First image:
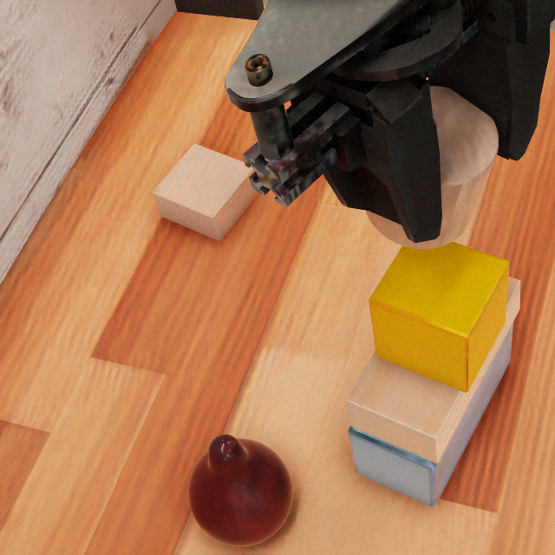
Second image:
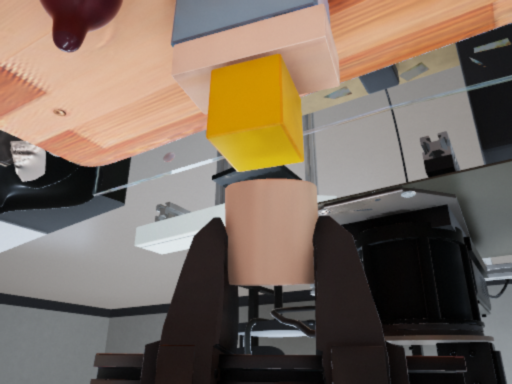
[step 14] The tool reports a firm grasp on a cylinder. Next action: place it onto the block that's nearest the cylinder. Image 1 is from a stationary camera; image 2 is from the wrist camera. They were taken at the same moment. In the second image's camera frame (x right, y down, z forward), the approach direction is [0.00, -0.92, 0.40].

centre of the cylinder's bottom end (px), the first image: (418, 201)
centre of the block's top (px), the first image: (439, 279)
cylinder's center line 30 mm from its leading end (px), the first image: (437, 134)
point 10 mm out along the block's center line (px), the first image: (438, 257)
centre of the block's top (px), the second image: (257, 151)
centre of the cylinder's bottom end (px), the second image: (270, 187)
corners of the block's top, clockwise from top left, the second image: (204, 138), (283, 123), (305, 162), (237, 173)
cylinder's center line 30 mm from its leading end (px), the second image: (273, 282)
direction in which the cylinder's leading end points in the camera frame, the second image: [-0.02, -0.99, 0.17]
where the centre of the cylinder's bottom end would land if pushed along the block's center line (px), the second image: (270, 134)
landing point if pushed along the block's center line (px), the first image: (420, 248)

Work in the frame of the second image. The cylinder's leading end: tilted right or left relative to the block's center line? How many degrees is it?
left, 1 degree

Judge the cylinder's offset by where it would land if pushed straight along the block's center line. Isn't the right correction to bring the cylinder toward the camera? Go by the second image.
No

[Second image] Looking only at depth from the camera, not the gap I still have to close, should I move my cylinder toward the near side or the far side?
Toward the far side.

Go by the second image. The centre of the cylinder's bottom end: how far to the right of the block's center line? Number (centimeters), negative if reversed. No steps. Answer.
+0.44

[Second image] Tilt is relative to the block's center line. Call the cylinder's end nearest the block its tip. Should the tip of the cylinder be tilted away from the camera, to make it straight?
Yes

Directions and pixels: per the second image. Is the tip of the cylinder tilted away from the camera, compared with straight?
No
